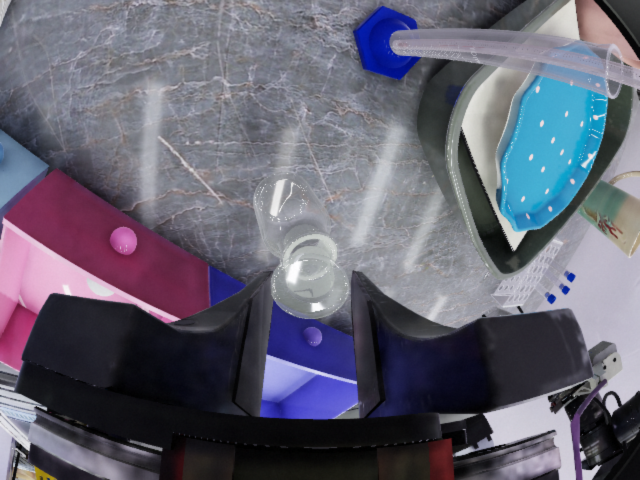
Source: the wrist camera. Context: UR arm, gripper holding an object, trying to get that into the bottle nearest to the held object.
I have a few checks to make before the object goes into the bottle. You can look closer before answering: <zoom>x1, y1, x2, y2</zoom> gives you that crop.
<zoom>260, 220, 360, 320</zoom>
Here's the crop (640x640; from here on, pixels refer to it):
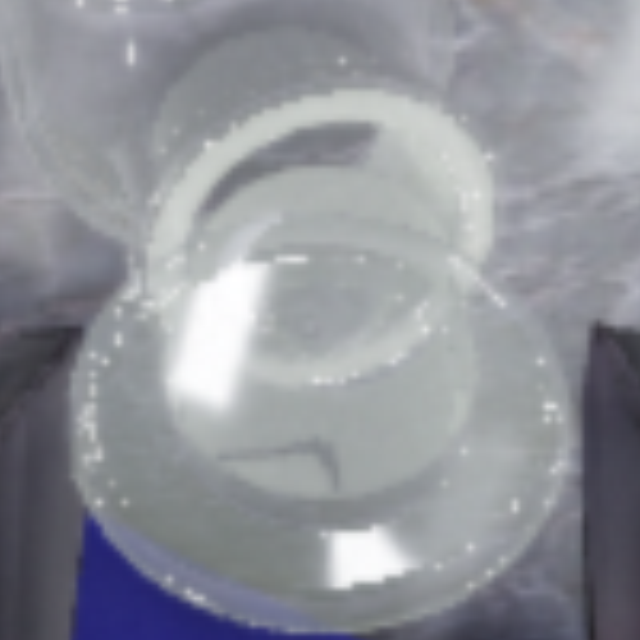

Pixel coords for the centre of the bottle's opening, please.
(326, 245)

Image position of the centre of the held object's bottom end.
(323, 281)

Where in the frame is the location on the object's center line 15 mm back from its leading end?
(320, 384)

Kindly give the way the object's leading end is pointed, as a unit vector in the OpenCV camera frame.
[-0.01, -0.46, 0.89]

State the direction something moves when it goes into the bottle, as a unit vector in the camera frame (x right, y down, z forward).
[-0.30, -0.53, 0.79]

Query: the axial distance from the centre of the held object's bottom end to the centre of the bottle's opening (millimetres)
5.6 mm

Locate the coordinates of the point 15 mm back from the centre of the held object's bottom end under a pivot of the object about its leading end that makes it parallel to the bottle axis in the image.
(377, 395)

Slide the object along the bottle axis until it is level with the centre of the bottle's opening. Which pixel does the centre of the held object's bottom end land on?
(305, 243)

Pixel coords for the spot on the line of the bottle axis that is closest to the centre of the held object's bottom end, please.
(344, 284)

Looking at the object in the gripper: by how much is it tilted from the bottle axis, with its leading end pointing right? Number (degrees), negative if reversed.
14

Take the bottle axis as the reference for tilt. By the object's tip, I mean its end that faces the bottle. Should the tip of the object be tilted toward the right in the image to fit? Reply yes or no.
no

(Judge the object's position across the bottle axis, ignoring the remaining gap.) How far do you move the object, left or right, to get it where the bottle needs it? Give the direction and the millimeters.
1.6 mm right

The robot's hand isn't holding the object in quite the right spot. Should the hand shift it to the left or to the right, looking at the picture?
It should shift it to the right.

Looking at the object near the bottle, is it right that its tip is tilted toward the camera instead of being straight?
No
